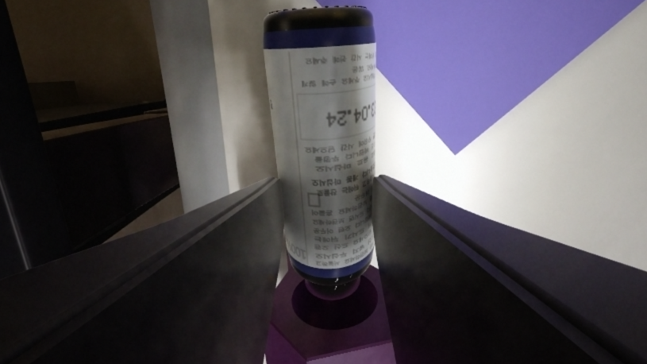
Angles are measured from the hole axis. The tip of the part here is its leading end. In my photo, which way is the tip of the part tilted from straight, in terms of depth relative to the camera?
Away from the camera
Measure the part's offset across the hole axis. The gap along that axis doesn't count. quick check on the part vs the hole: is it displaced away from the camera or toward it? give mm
toward the camera, 2.3 mm
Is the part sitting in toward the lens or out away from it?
in
